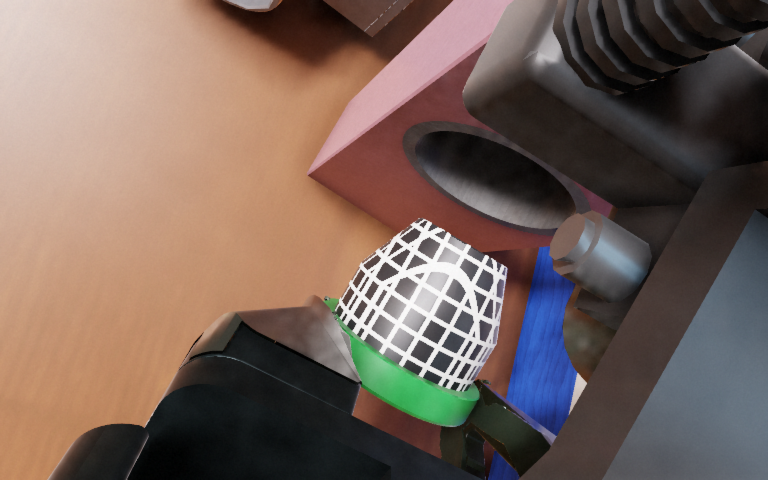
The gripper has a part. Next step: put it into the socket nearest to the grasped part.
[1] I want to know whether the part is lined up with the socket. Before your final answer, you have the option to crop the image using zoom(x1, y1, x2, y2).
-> zoom(280, 40, 680, 440)
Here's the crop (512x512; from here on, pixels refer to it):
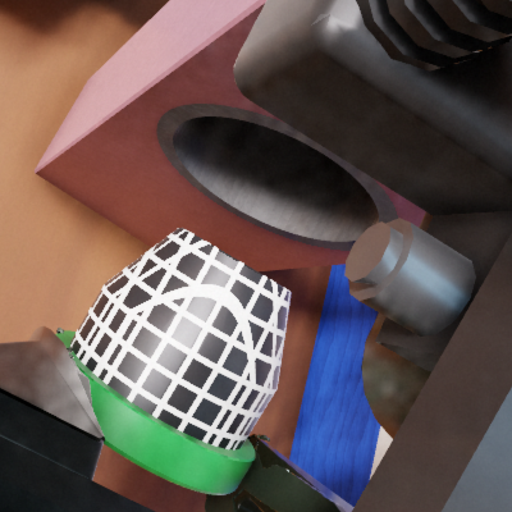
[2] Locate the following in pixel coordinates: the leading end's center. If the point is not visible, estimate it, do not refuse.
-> x=235, y=258
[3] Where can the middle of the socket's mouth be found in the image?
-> x=271, y=183
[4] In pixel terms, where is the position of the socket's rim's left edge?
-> x=173, y=136
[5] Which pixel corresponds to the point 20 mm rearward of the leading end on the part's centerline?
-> x=182, y=347
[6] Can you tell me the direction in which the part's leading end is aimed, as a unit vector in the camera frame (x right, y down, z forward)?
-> [0.51, -0.86, -0.06]
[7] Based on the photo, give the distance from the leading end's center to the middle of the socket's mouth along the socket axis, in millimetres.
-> 18 mm
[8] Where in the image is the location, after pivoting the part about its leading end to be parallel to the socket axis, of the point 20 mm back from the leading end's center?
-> x=189, y=350
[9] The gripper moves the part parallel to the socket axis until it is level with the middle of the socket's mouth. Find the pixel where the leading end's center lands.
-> x=275, y=180
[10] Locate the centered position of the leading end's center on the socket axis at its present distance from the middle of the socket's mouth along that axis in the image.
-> x=232, y=261
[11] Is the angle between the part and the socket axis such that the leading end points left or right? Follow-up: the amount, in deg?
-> Right, 4.2°
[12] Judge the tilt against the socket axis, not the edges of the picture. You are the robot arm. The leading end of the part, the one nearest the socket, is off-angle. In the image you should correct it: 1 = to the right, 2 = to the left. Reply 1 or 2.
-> 2
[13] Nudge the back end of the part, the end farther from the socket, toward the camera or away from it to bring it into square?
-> Toward the camera
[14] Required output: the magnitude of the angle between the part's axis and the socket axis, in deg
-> 17.1°
